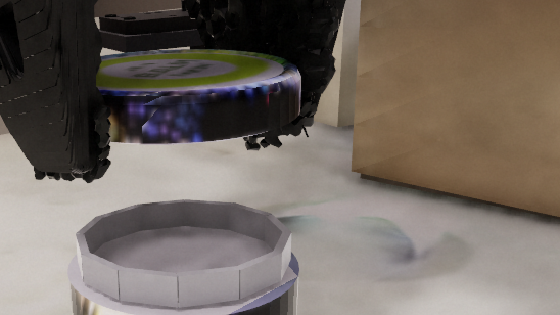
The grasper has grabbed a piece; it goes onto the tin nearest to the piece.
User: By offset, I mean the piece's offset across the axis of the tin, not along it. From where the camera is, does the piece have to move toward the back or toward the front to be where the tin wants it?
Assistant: front

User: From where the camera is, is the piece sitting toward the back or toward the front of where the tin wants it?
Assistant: back

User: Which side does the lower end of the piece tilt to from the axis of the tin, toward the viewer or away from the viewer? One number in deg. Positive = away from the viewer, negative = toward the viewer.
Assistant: +1

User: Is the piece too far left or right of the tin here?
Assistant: left

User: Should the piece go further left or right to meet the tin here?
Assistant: right

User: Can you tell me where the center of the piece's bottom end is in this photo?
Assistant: (170,111)

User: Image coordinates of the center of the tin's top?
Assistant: (181,232)

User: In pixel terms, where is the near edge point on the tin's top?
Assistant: (183,276)

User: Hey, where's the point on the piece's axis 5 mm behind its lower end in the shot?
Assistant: (169,80)

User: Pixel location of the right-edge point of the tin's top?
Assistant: (290,229)

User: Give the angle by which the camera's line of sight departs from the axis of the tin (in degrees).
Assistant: 69

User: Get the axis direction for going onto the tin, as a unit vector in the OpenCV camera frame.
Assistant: [0.06, 0.93, 0.37]

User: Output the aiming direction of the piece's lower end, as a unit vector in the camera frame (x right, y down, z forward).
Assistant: [0.05, 0.92, 0.38]

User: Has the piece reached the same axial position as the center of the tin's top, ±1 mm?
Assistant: No

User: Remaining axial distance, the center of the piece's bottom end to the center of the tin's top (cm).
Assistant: 1.97 cm

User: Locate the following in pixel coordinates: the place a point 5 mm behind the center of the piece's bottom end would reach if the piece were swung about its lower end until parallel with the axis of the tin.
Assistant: (169,80)

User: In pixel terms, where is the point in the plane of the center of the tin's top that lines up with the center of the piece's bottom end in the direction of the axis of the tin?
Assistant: (173,228)
